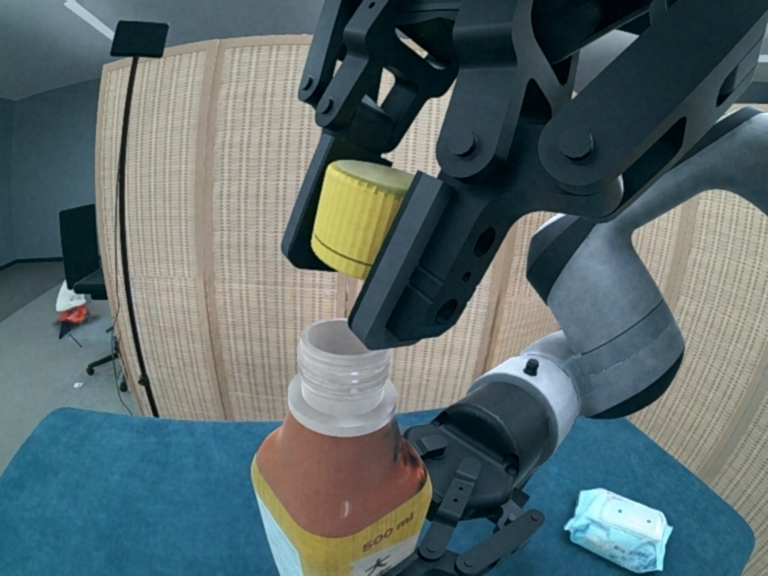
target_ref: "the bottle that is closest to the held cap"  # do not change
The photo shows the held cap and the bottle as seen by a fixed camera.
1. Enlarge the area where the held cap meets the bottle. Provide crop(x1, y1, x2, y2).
crop(250, 130, 520, 400)
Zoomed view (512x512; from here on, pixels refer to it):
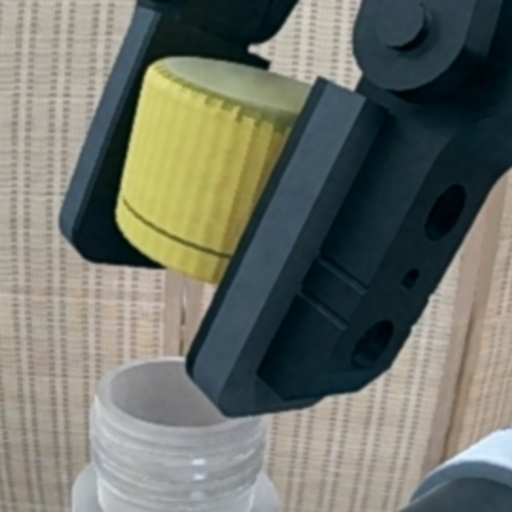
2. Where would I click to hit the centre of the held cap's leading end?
[227, 236]
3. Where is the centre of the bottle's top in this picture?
[180, 390]
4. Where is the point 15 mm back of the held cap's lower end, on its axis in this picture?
[255, 133]
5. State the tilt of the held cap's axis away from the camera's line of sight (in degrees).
66.6
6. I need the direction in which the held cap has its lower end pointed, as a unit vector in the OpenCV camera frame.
[-0.26, 0.84, 0.47]
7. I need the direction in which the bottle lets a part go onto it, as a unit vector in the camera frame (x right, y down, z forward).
[-0.09, 0.95, 0.30]
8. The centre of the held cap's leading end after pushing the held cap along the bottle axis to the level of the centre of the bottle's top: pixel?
[214, 390]
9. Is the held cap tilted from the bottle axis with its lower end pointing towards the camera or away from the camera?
away
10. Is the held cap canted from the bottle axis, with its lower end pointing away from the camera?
yes
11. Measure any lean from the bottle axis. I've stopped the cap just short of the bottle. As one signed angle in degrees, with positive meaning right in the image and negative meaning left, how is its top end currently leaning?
9.2°
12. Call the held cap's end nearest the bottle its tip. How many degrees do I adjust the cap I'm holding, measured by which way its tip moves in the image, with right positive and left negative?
9.2°
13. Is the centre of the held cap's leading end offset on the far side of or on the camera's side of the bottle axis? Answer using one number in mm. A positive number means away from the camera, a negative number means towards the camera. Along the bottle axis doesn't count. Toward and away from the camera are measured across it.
+0.9
